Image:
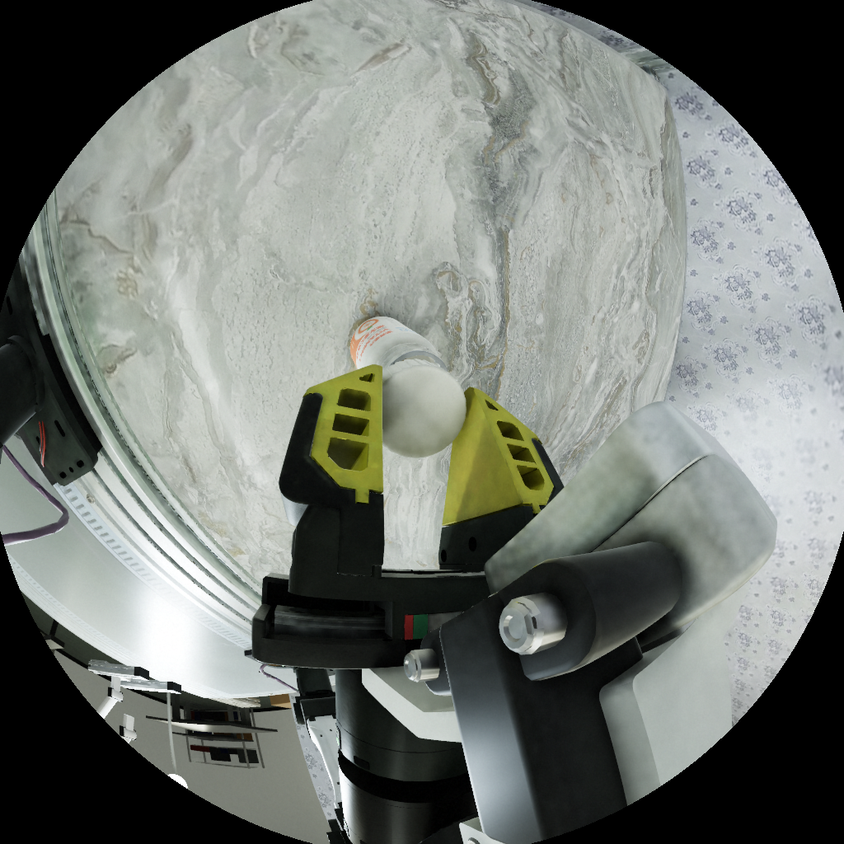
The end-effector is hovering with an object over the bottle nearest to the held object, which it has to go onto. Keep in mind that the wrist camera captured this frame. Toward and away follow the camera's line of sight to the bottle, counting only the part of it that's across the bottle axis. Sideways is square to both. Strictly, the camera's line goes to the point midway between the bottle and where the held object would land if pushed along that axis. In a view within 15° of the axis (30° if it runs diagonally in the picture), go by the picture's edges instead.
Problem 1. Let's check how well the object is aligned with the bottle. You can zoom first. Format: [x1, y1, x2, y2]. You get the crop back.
[330, 280, 500, 450]
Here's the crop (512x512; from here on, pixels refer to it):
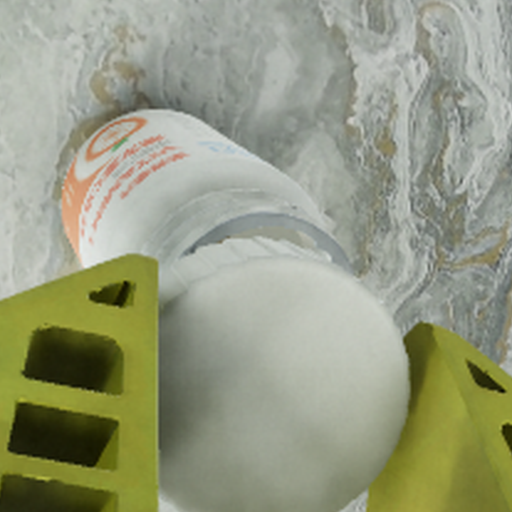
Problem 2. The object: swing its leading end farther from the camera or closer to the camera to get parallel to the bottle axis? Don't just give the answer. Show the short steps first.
Leading end at (248, 372)
10 mm back along its center line: (265, 392)
If it were straight, that would be at (271, 403)
The difference has a component of 11.2 px closer to the camera
At about 5.8 px/mm, that's 11.2 / 5.8 = 1.9 mm
Its rear end leans asin(1.9 / 10) = 11° that way, so its leading end points farther from the camera
Final answer: closer
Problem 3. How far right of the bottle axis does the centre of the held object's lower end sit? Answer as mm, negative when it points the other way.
-6.7
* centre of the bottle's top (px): (259, 319)
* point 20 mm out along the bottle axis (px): (306, 371)
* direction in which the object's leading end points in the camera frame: [-0.27, -0.34, 0.90]
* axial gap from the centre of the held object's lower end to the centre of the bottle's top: 11.1 mm
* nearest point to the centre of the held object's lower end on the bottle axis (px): (284, 346)
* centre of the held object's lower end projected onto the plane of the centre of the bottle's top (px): (226, 343)
